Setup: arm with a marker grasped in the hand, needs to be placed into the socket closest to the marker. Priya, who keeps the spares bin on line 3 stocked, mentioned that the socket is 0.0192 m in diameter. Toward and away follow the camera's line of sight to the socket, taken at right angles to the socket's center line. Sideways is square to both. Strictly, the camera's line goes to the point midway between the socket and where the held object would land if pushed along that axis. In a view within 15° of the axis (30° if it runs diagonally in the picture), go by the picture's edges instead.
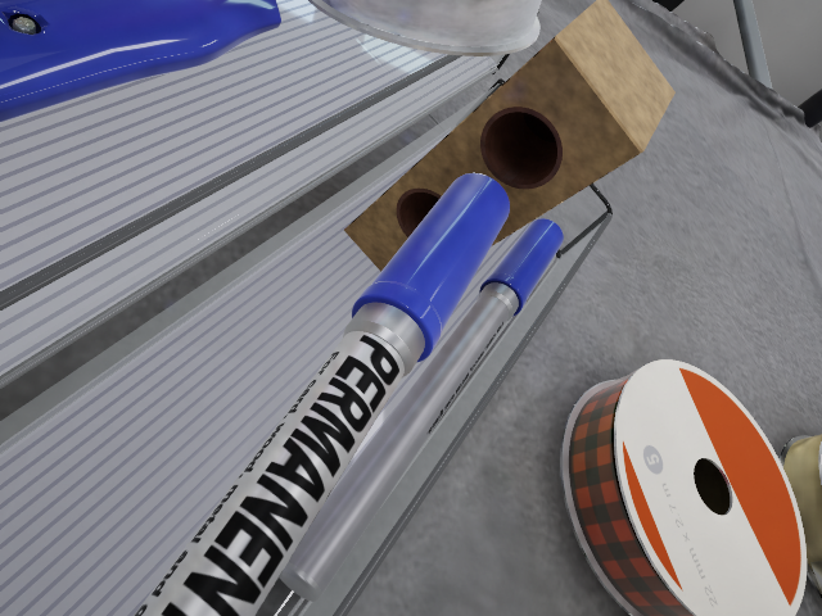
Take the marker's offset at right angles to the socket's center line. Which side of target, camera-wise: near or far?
Far.

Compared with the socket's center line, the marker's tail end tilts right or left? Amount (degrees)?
Right, 4 degrees

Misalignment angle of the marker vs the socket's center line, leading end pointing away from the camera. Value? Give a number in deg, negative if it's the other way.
0

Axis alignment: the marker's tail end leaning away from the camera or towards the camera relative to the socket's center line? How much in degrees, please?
0 degrees
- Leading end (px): (479, 201)
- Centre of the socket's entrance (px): (520, 149)
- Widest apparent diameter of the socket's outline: 76 px
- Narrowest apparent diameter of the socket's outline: 69 px
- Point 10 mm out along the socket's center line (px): (505, 166)
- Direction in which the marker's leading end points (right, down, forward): [0.43, -0.64, 0.64]
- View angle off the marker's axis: 38 degrees
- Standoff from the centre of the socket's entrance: 17.9 mm
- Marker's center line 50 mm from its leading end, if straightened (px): (368, 328)
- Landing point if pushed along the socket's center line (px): (507, 169)
